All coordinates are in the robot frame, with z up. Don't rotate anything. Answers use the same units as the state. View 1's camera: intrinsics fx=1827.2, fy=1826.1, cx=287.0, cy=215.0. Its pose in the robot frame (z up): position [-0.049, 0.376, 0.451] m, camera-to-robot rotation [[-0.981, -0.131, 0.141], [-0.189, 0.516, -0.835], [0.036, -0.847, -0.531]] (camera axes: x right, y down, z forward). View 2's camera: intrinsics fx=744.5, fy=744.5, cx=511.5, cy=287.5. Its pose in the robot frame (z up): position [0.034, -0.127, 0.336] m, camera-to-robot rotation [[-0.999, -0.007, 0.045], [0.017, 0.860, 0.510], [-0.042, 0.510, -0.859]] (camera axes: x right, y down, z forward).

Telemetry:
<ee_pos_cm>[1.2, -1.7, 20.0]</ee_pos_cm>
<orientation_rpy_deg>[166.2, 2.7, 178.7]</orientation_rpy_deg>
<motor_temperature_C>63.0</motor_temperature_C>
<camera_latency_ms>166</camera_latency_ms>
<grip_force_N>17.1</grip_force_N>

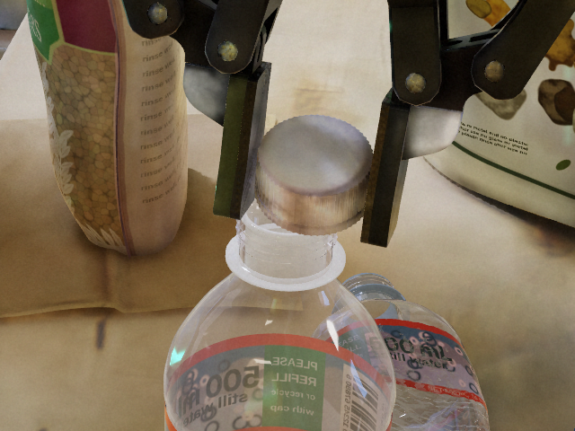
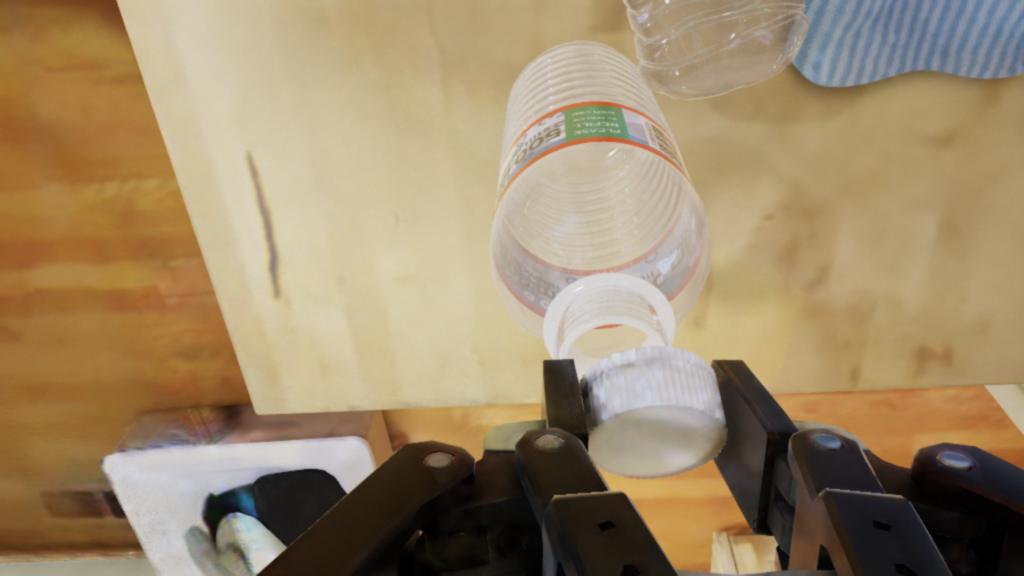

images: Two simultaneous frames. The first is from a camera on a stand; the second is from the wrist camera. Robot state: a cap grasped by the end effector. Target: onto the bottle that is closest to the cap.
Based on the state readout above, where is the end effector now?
[1.2, -1.7, 20.0]
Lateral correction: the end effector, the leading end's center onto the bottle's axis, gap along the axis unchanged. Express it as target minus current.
[0.7, -0.1, 0.0]
